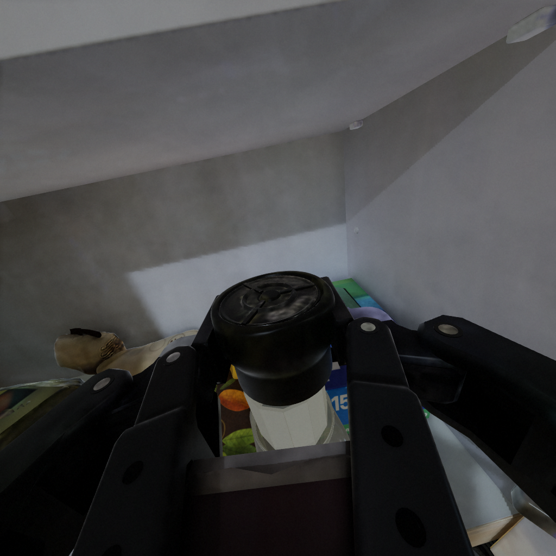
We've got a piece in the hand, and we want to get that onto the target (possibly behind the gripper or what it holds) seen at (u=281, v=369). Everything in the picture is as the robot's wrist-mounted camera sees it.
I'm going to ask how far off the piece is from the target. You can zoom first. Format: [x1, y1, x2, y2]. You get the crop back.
[200, 250, 420, 470]
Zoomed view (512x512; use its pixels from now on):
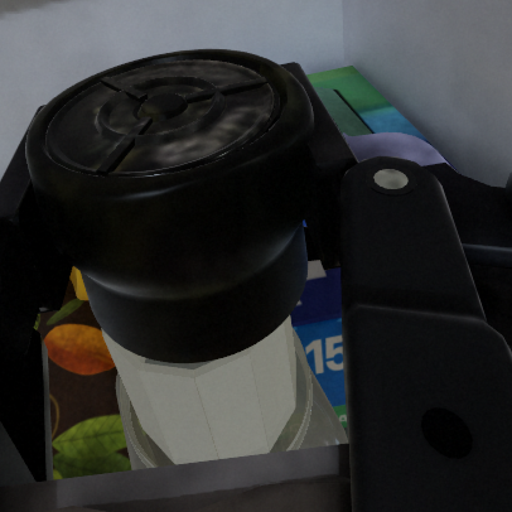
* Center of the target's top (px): (188, 277)
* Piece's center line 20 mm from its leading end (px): (178, 185)
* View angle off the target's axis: 39°
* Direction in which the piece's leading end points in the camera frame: [0.18, 0.91, 0.38]
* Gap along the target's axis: 4.3 mm
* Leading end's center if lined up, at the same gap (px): (185, 263)
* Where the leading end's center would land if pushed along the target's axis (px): (199, 273)
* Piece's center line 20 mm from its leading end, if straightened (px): (177, 190)

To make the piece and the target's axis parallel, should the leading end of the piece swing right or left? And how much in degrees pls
1° right

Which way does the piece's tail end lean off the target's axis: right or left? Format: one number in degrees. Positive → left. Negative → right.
-1

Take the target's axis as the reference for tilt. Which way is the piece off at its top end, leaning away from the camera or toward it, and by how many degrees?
Away from the camera, 3°
